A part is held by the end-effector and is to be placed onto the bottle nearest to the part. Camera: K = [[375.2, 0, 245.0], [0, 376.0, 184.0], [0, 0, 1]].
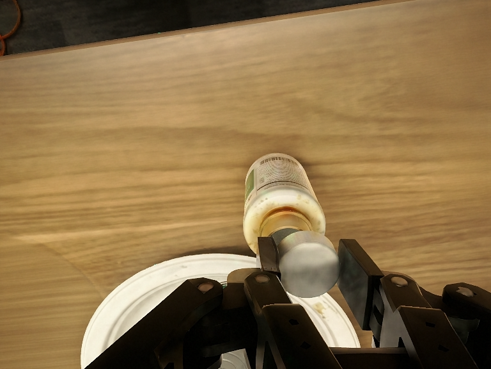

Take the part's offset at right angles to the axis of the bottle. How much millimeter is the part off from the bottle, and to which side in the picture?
6 mm to the right
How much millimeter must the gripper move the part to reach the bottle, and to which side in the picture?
6 mm to the left
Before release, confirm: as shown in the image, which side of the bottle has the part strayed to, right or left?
Right
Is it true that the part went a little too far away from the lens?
Yes
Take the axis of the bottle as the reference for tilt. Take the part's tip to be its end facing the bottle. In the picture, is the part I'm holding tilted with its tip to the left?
Yes
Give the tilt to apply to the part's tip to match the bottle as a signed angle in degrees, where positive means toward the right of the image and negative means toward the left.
+4°
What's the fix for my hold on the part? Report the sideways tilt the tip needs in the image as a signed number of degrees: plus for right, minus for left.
4°
